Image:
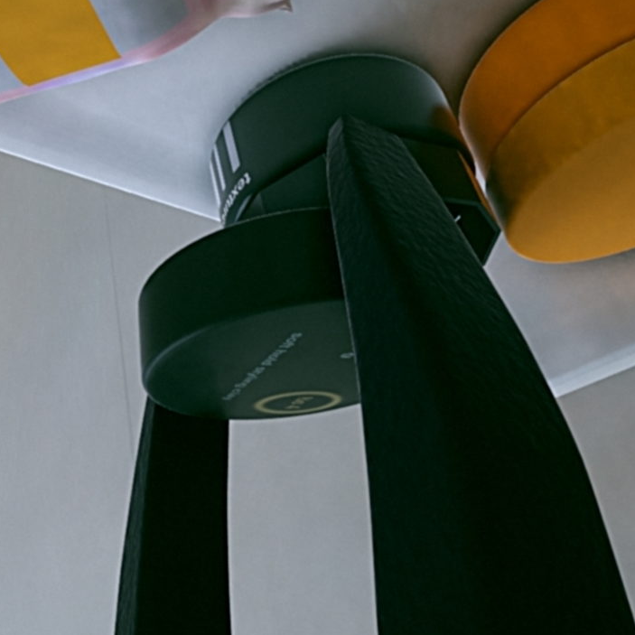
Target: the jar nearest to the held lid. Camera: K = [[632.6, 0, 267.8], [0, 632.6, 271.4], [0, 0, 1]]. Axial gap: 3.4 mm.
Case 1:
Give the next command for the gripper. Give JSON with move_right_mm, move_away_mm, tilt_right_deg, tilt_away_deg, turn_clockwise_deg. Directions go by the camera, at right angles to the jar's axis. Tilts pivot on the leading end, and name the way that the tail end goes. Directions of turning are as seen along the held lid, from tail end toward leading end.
{"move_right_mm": 19.0, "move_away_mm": 9.8, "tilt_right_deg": 4, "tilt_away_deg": 0, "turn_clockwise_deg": 0}
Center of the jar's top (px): x=370, y=276
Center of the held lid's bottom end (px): x=294, y=293
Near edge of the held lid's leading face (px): x=258, y=213
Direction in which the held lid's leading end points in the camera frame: [-0.14, -0.87, 0.48]
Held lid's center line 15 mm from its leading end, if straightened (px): x=309, y=351
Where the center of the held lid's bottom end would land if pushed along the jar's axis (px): x=290, y=281
